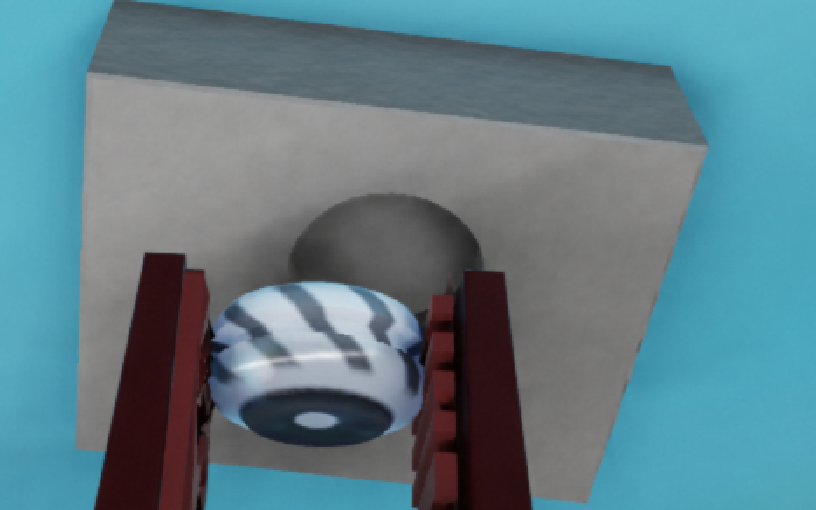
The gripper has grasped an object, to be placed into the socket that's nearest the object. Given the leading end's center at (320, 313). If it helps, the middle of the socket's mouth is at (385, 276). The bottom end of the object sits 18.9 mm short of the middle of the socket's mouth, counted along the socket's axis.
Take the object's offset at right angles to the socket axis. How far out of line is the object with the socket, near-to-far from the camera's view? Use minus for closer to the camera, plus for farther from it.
-9 mm

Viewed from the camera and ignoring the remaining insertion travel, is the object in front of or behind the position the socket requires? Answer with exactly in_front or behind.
in_front

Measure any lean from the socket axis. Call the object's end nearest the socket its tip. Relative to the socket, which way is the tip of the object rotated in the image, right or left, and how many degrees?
Right, 2 degrees

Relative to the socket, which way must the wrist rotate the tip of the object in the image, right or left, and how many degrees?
Left, 2 degrees

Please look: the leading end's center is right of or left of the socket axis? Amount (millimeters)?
7 mm left

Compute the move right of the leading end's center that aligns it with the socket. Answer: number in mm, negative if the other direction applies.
7

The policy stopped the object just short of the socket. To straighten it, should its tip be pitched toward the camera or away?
Its tip should be pitched away from the camera.

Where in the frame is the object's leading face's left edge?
(225, 311)

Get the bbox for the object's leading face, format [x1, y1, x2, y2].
[225, 269, 414, 352]

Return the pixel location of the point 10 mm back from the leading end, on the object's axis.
(316, 402)

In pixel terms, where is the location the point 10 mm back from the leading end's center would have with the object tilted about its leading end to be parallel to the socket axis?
(318, 375)

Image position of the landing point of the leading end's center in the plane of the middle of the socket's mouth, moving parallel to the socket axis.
(322, 216)
